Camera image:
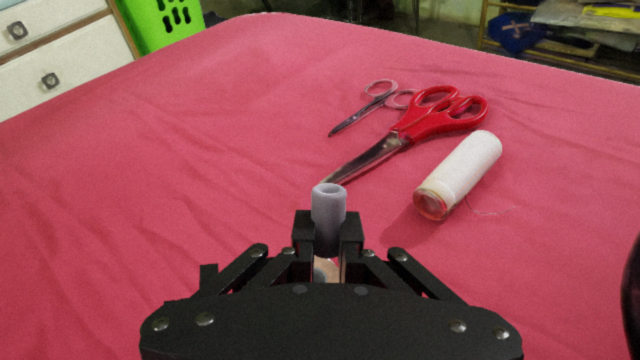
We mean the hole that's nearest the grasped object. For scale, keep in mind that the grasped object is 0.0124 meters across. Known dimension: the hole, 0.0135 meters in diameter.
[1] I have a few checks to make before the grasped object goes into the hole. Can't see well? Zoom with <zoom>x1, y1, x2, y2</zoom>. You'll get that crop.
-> <zoom>230, 150, 420, 340</zoom>
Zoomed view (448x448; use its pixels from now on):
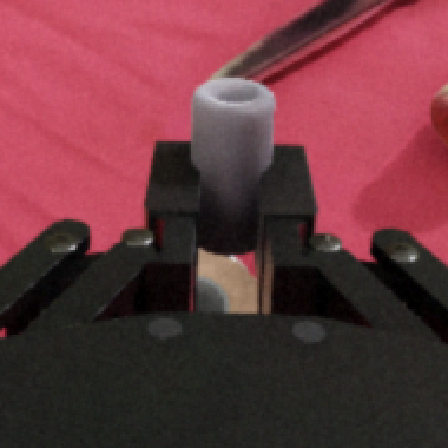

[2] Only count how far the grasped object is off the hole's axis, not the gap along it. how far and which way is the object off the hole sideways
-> 9 mm right

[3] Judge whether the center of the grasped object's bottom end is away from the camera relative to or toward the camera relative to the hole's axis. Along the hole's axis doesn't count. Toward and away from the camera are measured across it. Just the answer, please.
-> Toward

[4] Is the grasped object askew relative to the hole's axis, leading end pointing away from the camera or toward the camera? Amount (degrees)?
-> 16° toward

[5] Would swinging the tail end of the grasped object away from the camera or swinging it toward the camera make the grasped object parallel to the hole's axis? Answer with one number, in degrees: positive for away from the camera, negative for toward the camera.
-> -16

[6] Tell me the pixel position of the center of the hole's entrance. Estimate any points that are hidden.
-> x=185, y=310

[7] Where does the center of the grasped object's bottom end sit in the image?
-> x=228, y=237

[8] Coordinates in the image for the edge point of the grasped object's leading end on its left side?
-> x=189, y=238

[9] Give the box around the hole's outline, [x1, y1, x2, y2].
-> [147, 279, 224, 343]

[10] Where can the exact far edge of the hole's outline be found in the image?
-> x=179, y=280

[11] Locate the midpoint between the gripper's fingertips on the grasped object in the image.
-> x=228, y=190

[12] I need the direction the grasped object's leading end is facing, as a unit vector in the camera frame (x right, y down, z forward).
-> [-0.03, 0.92, 0.38]

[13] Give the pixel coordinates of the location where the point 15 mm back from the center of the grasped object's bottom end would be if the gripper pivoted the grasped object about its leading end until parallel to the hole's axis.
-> x=215, y=170
